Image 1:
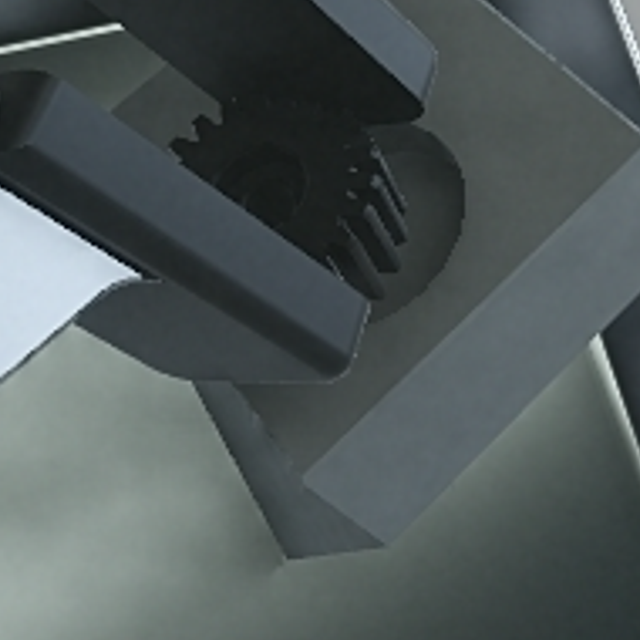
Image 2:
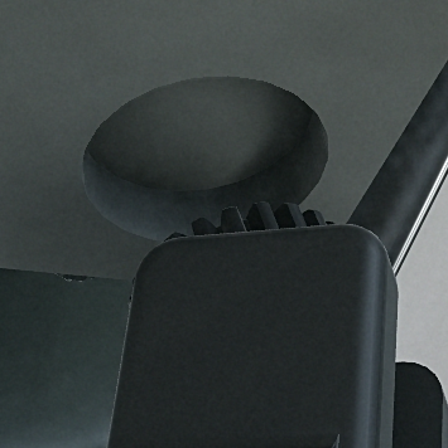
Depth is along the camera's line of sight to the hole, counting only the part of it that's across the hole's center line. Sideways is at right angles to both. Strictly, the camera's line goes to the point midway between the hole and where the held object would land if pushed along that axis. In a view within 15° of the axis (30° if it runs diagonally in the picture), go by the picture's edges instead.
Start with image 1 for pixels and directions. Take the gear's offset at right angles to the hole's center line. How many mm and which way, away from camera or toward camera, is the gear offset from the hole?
3.9 mm toward the camera.
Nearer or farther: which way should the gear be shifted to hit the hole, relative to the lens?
Farther
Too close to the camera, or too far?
Too close.
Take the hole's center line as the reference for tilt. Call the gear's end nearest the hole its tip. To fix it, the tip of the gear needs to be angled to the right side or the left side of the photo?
It needs to be angled to the right side.
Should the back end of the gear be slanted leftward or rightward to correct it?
It should be slanted leftward.
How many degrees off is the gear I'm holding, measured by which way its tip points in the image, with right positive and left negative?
-5°
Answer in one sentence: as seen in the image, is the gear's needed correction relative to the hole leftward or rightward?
Its needed correction is rightward.
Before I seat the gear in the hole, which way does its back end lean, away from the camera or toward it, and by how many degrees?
Toward the camera, by 6 degrees.
